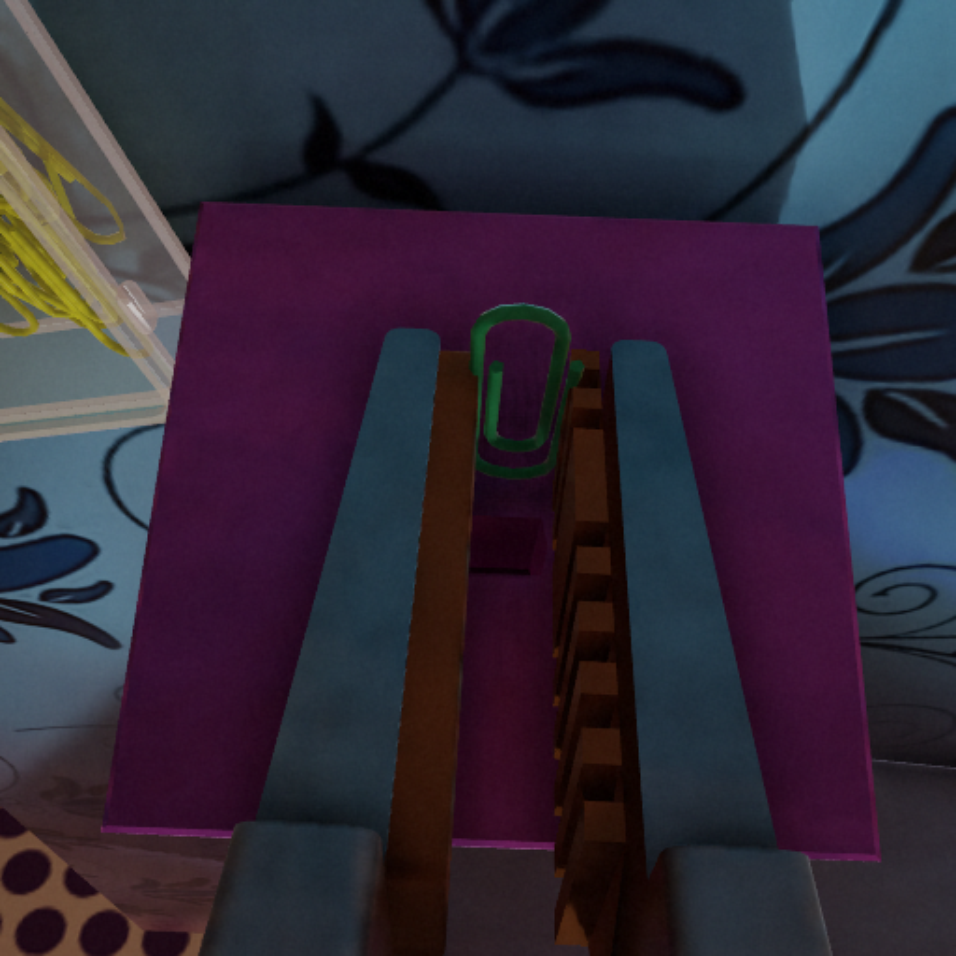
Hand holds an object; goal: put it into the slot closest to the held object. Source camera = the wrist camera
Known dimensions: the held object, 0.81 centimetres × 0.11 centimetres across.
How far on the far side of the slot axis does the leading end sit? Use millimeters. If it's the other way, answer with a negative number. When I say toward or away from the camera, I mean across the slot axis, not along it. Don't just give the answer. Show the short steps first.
Leading end at (509, 475), slot at (479, 544)
Gap along the axis ≈ 1.4 mm
Pushed straight in, it lands at (509, 480)
Its miss has a component of 66.1 px away from the camera
Scale that way ≈ 10.42 px/mm
Offset = 66.1 / 10.42 = 6.3 mm
Final answer: +6.3
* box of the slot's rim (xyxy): [408, 513, 548, 575]
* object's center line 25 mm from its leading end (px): (530, 341)
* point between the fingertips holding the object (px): (519, 417)
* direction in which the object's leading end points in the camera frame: [-0.03, 0.36, 0.93]
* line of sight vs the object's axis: 21 degrees
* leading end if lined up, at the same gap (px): (479, 539)
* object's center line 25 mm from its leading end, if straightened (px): (526, 345)
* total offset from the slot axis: 6.7 mm
